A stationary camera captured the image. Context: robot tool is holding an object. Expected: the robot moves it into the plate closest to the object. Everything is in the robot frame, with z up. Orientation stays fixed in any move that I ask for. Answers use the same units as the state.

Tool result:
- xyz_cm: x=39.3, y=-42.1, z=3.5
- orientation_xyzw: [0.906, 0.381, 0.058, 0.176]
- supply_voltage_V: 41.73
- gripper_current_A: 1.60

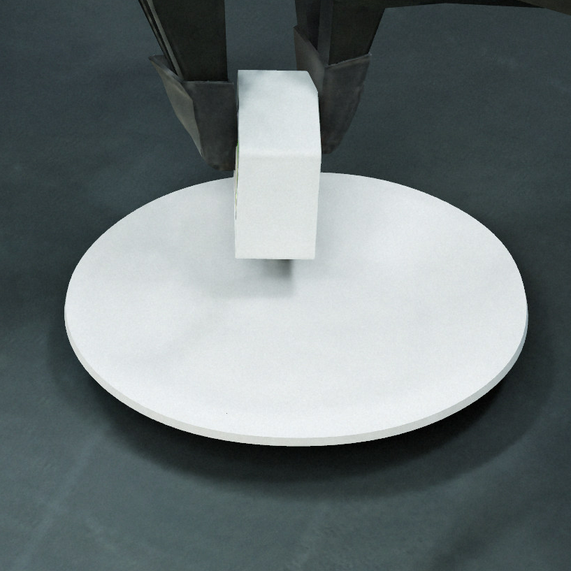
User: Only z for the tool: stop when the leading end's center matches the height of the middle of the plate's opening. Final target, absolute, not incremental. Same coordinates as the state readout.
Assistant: x=39.3, y=-42.1, z=3.2
